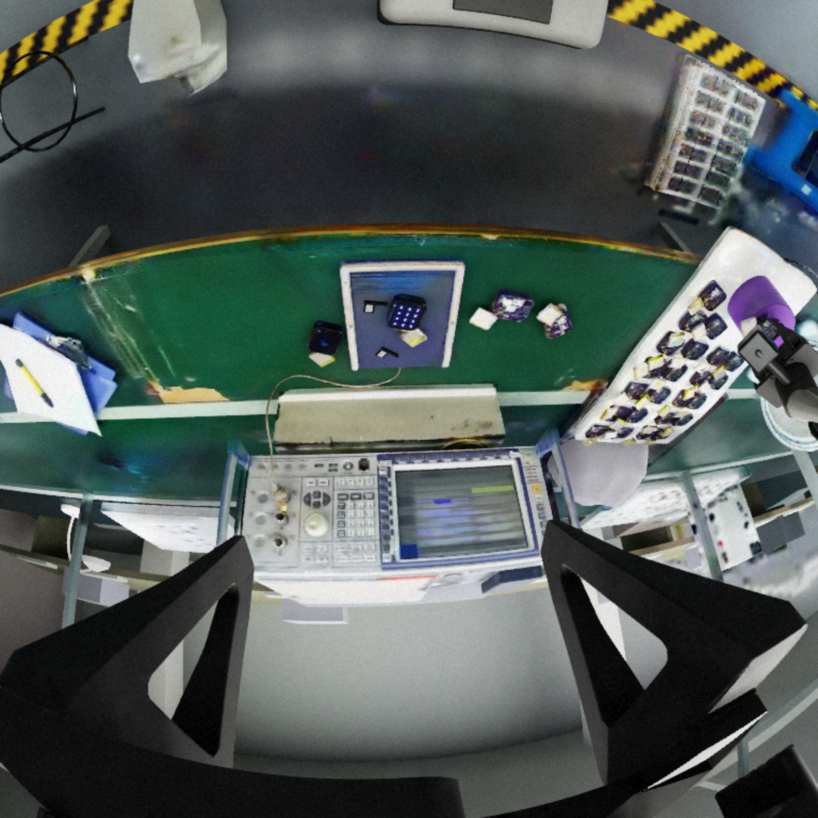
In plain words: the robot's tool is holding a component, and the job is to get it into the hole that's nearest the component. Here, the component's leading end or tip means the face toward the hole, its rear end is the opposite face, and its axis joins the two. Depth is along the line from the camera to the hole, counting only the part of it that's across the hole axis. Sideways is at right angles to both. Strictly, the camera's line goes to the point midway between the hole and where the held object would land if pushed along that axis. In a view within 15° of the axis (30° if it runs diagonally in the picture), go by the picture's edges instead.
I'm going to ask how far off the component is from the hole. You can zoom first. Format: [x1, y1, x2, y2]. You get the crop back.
[708, 260, 818, 370]
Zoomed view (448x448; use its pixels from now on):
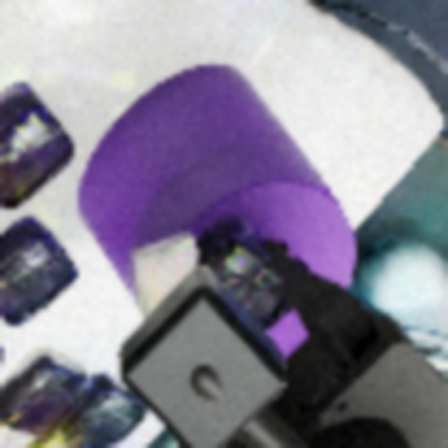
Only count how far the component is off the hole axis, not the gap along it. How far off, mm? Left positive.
6 mm
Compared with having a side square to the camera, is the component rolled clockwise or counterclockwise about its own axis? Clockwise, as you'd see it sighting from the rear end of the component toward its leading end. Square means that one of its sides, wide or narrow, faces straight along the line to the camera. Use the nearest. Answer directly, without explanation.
Counterclockwise
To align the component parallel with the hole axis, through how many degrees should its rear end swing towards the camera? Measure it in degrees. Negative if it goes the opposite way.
-2
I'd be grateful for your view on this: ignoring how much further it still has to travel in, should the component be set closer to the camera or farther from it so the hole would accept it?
farther
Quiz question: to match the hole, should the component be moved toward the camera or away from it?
Away from it
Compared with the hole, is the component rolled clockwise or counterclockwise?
Counterclockwise
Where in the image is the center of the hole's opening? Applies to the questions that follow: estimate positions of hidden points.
(254, 284)
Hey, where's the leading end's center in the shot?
(229, 272)
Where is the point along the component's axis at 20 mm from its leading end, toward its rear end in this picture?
(249, 307)
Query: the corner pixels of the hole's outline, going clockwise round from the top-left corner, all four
(182, 287), (260, 214), (322, 282), (246, 350)
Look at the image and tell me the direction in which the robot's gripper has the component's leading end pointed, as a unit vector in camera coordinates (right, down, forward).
[0.24, -0.75, 0.62]
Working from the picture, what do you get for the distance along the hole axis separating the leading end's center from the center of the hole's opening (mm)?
2 mm
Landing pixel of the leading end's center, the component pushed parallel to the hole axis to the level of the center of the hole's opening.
(227, 268)
